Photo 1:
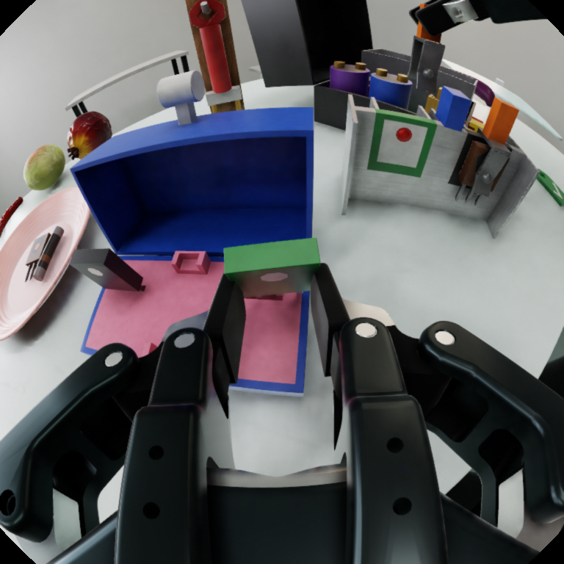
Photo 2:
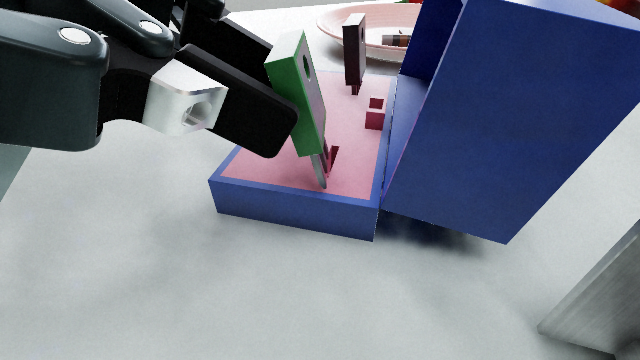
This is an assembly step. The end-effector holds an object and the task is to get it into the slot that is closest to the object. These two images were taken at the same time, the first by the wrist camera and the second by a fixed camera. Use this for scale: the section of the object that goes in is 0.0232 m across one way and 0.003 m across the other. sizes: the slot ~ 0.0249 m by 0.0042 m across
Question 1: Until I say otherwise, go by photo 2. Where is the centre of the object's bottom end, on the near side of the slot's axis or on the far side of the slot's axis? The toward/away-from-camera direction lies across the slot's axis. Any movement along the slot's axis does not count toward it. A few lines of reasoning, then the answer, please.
Photo 2: lower end at (326, 172), slot at (330, 160)
Photo 1: lower end at (279, 294), slot at (259, 295)
Let g be the gap along the axis, d the offset away from photo 2's camera, and s the offset to the right in photo 2
s ≈ -1.6 mm
In photo 2 it looks -5.3 mm out along the axis: 0.81 g + 0.59 d = -5.3
In photo 1 it looks 10.1 mm across the axis (right is positive): -0.98 d + 0.2 s = 10.1
Solving: g = 1.2 mm, d = -10.6 mm
Final answer: Near side
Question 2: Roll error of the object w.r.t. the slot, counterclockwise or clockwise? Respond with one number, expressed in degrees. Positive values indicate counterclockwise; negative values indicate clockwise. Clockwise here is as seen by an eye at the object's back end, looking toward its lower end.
10
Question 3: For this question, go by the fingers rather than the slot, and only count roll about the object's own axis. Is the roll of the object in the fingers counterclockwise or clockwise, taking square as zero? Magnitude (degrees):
2° counterclockwise
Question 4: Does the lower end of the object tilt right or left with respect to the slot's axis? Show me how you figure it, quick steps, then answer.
Lower end at (326, 172)
50 mm back along its center line: (289, 56)
If it were straight, that would be at (328, 51)
The difference has a component of 38.8 px left
At about 3.07 px/mm, that's 38.8 / 3.07 = 12.6 mm
Its back end leans asin(12.6 / 50) = 15° that way, so its lower end points right
Final answer: Right
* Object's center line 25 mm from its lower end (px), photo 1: (276, 281)
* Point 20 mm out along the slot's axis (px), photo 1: (252, 275)
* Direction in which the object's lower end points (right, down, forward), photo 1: [0.04, 0.28, 0.96]
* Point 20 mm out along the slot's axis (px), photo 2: (331, 121)
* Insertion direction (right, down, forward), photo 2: [0.00, 0.77, 0.64]
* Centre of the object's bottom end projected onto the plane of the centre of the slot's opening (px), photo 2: (326, 175)
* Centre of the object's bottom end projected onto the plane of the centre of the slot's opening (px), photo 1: (280, 295)
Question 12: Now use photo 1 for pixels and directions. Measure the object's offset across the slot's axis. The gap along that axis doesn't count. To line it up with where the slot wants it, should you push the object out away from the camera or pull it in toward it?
Push out
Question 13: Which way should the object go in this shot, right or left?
It should go left.
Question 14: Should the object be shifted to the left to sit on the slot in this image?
Yes
